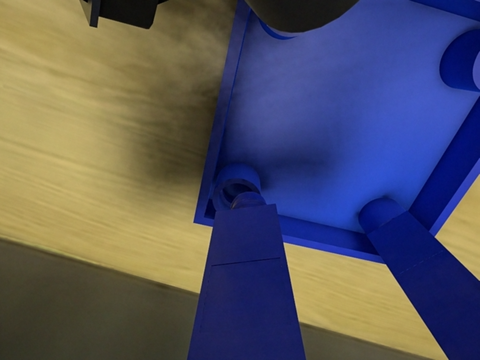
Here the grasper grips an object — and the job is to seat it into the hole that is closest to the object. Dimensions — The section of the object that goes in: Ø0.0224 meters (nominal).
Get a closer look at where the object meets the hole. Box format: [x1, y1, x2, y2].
[160, 150, 340, 330]
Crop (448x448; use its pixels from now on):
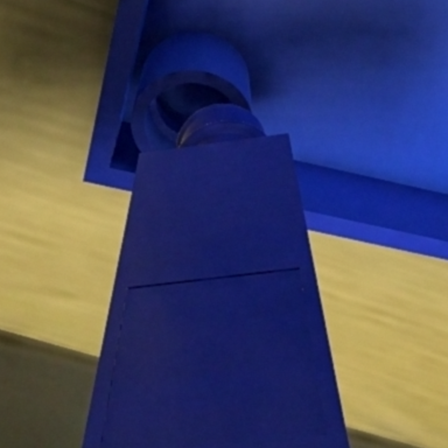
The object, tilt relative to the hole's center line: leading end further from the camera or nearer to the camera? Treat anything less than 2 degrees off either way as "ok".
ok
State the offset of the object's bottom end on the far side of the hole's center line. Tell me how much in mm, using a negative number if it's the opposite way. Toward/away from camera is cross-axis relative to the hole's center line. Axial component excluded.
-3.4
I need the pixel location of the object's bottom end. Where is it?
(222, 139)
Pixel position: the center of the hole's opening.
(191, 125)
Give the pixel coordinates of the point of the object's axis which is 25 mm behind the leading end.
(224, 203)
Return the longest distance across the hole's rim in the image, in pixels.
95
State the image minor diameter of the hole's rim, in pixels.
82
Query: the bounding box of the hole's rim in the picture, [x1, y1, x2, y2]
[144, 82, 239, 165]
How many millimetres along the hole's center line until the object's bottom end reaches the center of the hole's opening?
11.8 mm
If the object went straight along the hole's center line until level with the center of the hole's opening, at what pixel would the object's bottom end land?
(222, 115)
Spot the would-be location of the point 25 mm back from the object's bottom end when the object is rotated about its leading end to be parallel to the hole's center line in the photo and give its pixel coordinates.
(223, 202)
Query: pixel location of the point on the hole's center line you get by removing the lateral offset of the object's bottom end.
(190, 150)
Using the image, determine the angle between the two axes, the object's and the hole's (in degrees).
0
